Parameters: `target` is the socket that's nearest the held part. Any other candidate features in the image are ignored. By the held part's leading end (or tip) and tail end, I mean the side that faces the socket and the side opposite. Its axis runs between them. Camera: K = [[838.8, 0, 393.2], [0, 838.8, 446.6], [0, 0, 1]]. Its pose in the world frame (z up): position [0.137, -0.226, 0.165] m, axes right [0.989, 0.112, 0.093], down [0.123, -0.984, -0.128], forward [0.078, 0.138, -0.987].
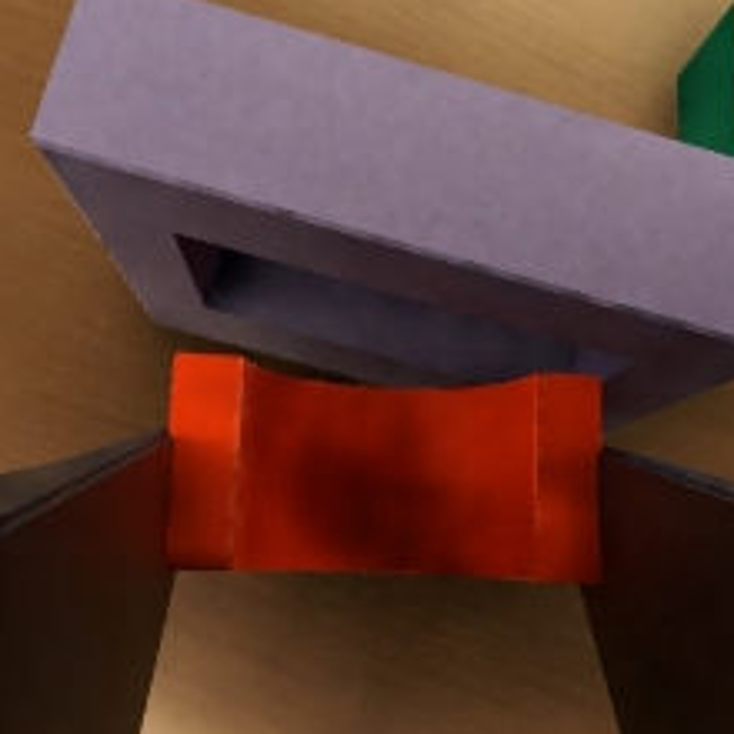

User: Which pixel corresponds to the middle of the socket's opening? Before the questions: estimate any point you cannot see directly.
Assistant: (395, 331)
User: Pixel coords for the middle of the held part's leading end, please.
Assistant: (384, 381)
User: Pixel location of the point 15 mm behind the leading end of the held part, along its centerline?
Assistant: (380, 478)
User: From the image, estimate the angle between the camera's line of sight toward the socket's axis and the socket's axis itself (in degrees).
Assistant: 74 degrees
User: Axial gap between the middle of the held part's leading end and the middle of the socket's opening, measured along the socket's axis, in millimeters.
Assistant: 7.6 mm
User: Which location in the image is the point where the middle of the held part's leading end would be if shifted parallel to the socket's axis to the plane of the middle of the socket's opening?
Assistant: (396, 335)
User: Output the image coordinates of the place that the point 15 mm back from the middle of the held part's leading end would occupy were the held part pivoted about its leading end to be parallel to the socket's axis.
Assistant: (359, 475)
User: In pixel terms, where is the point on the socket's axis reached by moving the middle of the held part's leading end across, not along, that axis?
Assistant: (383, 378)
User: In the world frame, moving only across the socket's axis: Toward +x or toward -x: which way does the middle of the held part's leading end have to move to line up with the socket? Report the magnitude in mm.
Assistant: -x, 0.3 mm
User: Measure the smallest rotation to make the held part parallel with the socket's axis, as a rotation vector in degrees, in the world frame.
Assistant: [-1, 0, -12]
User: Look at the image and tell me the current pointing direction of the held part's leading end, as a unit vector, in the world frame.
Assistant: [-0.07, 1.00, 0.01]
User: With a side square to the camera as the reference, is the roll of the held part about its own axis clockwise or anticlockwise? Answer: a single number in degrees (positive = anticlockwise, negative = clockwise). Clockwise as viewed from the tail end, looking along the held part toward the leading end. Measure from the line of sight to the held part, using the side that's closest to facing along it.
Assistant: -5
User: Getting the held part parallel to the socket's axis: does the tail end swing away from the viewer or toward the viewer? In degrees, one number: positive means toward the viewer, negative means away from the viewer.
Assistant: +1
